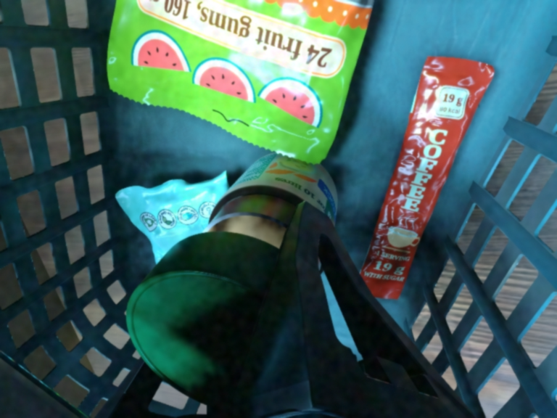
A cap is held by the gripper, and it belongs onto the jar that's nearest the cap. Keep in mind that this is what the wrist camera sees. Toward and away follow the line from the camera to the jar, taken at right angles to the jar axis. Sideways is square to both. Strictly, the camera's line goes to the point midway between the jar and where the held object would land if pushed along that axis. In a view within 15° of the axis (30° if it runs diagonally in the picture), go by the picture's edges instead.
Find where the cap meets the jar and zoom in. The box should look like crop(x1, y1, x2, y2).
crop(90, 100, 360, 370)
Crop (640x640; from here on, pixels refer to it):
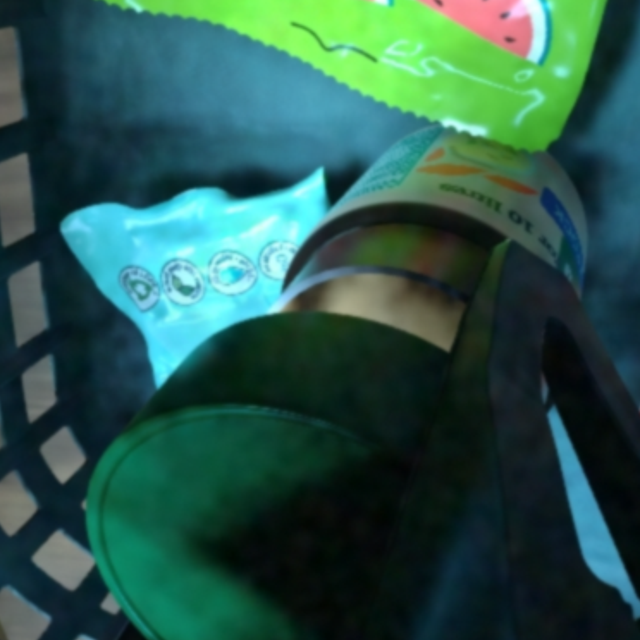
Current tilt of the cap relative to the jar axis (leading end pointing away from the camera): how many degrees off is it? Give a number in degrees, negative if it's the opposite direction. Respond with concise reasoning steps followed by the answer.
Leading end at (352, 490)
20 mm back along its center line: (303, 595)
If it were straight, that would be at (304, 594)
The difference has a component of 1.4 px away from the camera
At about 4.55 px/mm, that's 1.4 / 4.55 = 0.3 mm
Its back end leans asin(0.3 / 20) = 1° that way, so its leading end points towards the camera
Final answer: -1
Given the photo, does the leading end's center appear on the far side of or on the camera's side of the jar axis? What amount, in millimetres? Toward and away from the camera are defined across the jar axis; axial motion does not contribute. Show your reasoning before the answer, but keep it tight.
Leading end at (352, 490), jar at (391, 398)
Gap along the axis ≈ 30.1 mm
Pushed straight on, it lands at (404, 380)
Its miss has a component of 21.8 px towards the camera
Scale that way ≈ 3.96 px/mm
Offset = 21.8 / 3.96 = 5.5 mm
Final answer: 5.5 mm to the camera's side
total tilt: 1°
